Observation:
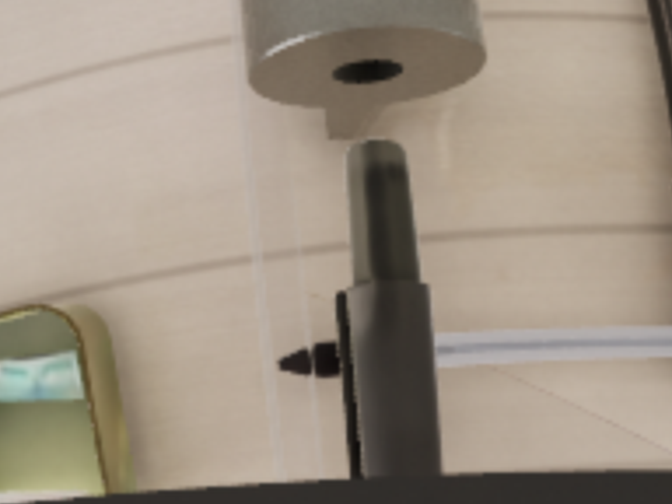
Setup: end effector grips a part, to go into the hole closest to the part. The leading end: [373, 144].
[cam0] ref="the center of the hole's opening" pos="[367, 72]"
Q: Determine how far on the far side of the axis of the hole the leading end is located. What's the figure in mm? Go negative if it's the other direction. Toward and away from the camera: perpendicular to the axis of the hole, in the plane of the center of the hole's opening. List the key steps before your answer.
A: Leading end at [373, 144], hole at [367, 72]
Gap along the axis ≈ 14.3 mm
Pushed straight in, it lands at [366, 83]
Its miss has a component of 11.2 px away from the camera
Scale that way ≈ 1.59 px/mm
Offset = 11.2 / 1.59 = 7.0 mm
Final answer: +7.0
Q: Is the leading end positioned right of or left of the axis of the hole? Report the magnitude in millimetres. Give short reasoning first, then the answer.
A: Leading end at [373, 144], hole at [367, 72]
Gap along the axis ≈ 14.3 mm
Pushed straight in, it lands at [366, 83]
Its miss has a component of 2.3 px left
Scale that way ≈ 4.91 px/mm
Offset = 2.3 / 4.91 = 0.5 mm
Final answer: left, 0.5 mm
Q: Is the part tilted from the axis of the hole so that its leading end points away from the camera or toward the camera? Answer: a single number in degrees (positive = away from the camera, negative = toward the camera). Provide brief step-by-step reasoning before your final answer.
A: If it were straight, the part would be seen about 75° from end-on
It's seen about 68° from end-on
Its back end leans 75 - 68 = 7° toward the camera, so its leading end points away from the camera
Final answer: +7
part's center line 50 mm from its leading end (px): [394, 375]
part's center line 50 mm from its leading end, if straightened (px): [398, 375]
